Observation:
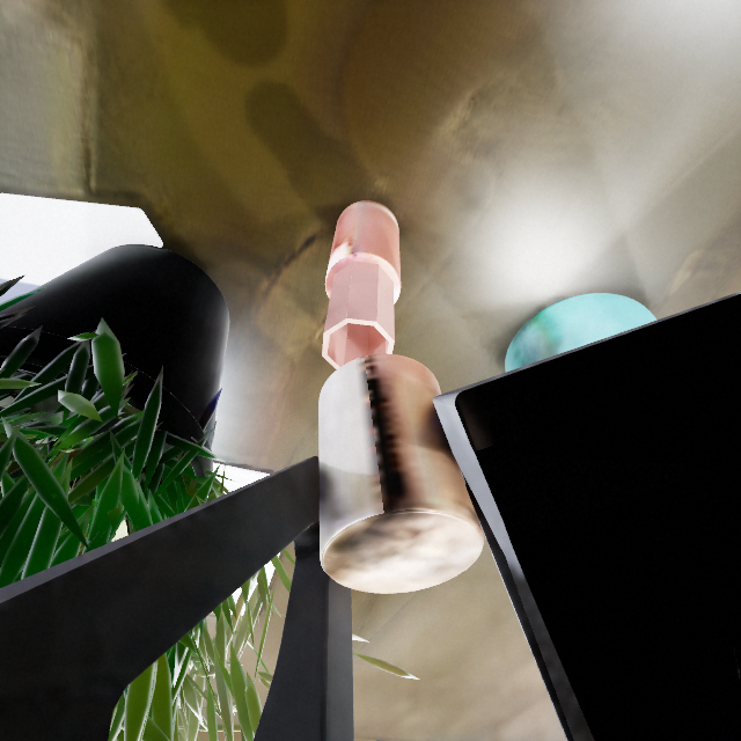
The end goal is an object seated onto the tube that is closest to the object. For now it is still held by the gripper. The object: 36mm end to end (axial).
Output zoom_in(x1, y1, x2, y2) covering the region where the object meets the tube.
zoom_in(130, 160, 580, 610)
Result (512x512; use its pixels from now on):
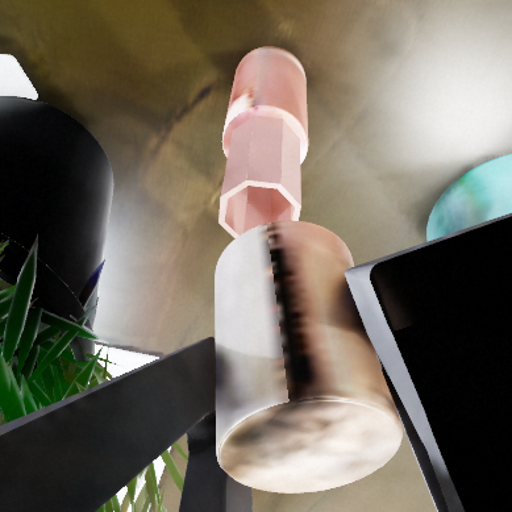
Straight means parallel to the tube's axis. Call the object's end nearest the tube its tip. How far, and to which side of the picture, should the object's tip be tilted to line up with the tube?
7° to the right
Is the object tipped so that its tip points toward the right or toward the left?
Its tip points toward the left.
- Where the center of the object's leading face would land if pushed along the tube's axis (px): [286, 182]
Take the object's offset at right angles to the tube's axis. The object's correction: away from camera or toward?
Away from the camera.
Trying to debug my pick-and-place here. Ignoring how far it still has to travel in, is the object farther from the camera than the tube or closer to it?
Closer
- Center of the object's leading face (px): [284, 272]
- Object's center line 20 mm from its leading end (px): [296, 359]
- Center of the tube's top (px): [259, 214]
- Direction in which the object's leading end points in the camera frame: [-0.09, -0.65, 0.76]
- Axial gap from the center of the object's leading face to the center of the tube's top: 30 mm
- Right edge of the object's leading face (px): [351, 270]
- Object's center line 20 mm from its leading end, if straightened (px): [282, 359]
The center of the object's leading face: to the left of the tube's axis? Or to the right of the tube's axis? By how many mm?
6 mm right
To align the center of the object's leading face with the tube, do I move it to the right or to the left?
Left
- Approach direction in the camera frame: [0.03, -0.65, 0.76]
